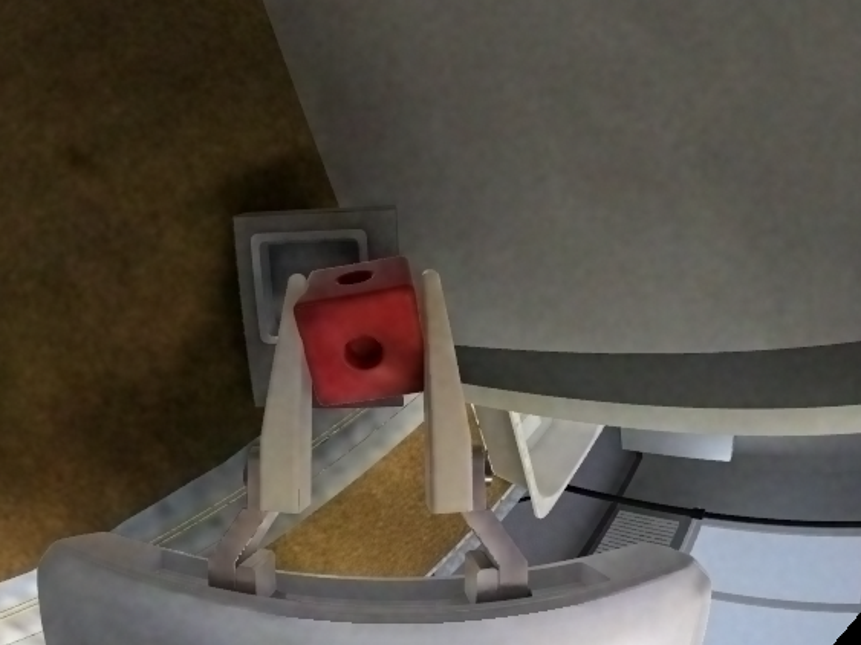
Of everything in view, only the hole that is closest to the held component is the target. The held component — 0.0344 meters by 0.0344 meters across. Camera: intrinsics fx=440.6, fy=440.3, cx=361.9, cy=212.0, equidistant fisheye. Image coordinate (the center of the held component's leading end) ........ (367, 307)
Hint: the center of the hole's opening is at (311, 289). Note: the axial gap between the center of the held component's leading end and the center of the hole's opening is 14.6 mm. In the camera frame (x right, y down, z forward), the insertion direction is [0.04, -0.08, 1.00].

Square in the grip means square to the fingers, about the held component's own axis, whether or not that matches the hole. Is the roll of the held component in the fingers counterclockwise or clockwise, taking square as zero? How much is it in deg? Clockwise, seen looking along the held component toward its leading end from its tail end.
counterclockwise, 8°

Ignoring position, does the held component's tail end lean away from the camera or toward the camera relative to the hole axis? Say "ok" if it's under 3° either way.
away

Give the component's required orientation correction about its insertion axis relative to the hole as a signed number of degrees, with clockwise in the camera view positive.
8°

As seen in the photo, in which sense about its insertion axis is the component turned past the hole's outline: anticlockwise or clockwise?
anticlockwise

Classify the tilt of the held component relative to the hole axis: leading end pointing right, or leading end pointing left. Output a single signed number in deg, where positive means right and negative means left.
-2

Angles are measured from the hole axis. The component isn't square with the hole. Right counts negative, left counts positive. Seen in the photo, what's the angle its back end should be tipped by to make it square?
2°
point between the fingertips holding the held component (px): (364, 281)
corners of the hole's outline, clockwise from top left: (258, 241), (358, 237), (363, 334), (267, 336)
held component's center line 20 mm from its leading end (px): (365, 331)
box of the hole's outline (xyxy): [258, 237, 363, 336]
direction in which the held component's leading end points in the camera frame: [0.04, -0.17, 0.98]
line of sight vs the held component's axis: 22°
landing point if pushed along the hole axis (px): (368, 296)
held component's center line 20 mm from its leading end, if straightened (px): (365, 326)
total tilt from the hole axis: 5°
